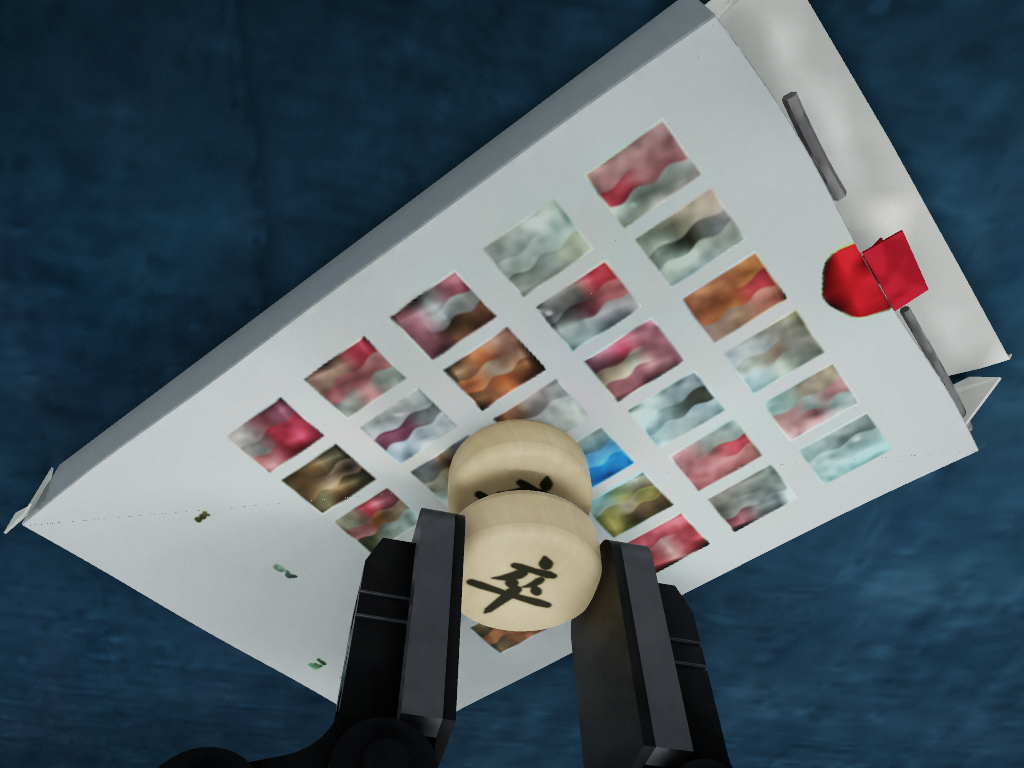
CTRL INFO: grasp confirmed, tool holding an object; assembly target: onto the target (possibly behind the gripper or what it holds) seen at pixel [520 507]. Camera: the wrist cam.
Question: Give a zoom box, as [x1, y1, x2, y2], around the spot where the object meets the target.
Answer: [400, 370, 680, 650]
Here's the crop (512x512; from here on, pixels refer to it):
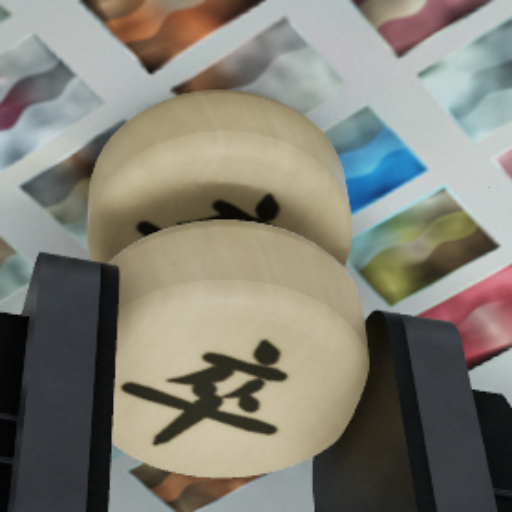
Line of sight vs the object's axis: 48.7°
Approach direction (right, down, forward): [-0.03, -0.55, 0.83]
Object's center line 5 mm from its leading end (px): (223,352)
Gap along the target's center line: 7.4 mm
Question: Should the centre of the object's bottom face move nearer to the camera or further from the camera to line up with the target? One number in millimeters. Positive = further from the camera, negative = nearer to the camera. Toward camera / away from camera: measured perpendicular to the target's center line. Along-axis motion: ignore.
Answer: -0.5
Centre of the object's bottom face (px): (222,309)
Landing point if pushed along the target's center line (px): (219,255)
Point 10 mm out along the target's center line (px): (224,325)
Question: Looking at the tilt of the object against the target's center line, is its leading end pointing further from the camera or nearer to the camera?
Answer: Nearer
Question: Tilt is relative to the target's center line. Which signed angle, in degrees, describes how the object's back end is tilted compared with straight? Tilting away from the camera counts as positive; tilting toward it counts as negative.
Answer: +5.1°
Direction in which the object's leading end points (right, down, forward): [-0.01, -0.62, 0.78]
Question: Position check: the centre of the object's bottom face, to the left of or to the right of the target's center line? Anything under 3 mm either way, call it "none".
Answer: none
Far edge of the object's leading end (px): (227,398)
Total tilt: 5.3°
